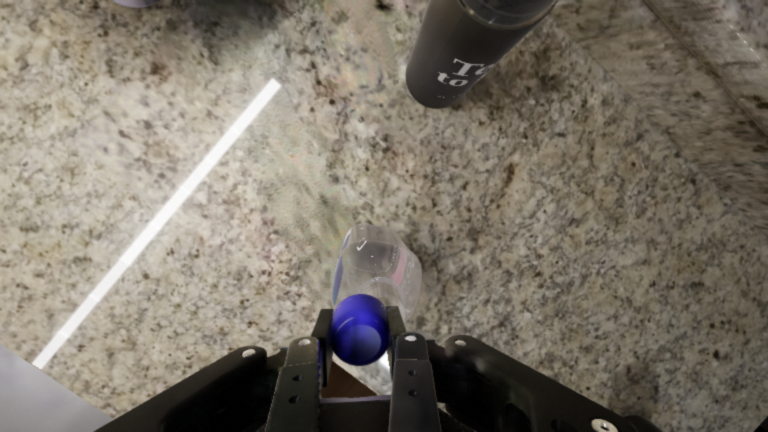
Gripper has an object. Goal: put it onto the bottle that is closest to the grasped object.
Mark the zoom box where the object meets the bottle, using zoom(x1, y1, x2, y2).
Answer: zoom(310, 260, 460, 410)
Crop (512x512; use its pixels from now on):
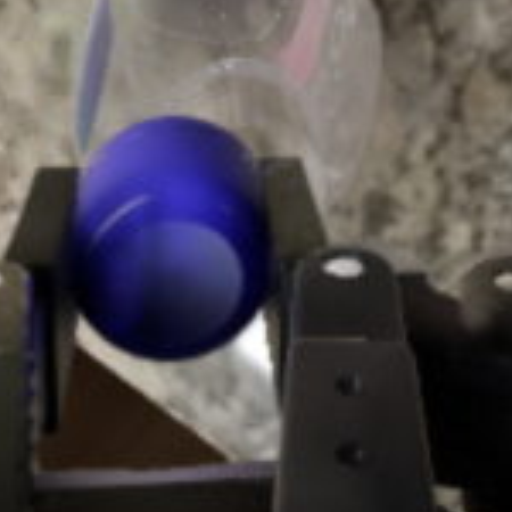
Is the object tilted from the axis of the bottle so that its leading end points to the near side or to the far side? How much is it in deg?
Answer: 5 degrees to the near side
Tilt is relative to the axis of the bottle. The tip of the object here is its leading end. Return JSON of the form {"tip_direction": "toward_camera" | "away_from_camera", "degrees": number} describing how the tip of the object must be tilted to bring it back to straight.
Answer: {"tip_direction": "away_from_camera", "degrees": 5}
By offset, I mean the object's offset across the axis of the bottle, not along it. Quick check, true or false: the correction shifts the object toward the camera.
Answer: False
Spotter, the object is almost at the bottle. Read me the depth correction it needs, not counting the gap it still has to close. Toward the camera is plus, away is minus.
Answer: -1.2 mm
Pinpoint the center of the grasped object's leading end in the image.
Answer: [172, 204]
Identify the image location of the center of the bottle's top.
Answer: [249, 191]
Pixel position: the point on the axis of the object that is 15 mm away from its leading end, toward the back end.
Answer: [172, 259]
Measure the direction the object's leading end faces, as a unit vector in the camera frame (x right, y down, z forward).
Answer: [-0.08, -0.18, 0.98]
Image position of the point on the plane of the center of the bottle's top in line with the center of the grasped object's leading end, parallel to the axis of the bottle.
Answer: [173, 191]
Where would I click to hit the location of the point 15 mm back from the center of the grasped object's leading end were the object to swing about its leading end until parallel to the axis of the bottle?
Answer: [171, 250]
